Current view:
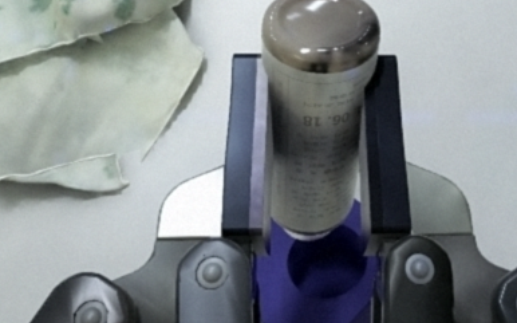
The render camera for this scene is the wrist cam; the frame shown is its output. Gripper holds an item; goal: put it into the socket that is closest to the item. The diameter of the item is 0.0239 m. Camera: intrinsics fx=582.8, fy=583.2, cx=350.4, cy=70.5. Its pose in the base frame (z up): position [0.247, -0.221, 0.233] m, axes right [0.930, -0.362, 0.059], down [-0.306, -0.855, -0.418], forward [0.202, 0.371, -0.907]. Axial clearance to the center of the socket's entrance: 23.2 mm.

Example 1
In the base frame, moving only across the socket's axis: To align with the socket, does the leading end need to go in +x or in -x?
+x
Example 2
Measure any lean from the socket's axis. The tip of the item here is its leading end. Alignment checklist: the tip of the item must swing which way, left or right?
right
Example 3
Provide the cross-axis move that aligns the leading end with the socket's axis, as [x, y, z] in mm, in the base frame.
[2.2, -1.8, 0.7]
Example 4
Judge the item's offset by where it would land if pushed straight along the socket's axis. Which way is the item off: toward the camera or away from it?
Away from the camera, 1.7 mm.
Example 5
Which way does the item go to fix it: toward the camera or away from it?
Toward the camera, 1.7 mm.
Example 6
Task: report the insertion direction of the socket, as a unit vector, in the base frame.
[0.00, -0.39, -0.92]
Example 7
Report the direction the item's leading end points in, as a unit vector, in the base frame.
[-0.17, -0.33, -0.93]
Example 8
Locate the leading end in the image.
(308, 214)
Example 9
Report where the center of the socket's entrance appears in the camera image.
(327, 258)
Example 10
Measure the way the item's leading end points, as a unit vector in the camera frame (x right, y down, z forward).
[-0.09, 0.72, 0.69]
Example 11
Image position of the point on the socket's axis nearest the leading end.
(317, 217)
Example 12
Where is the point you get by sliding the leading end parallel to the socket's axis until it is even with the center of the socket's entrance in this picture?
(318, 256)
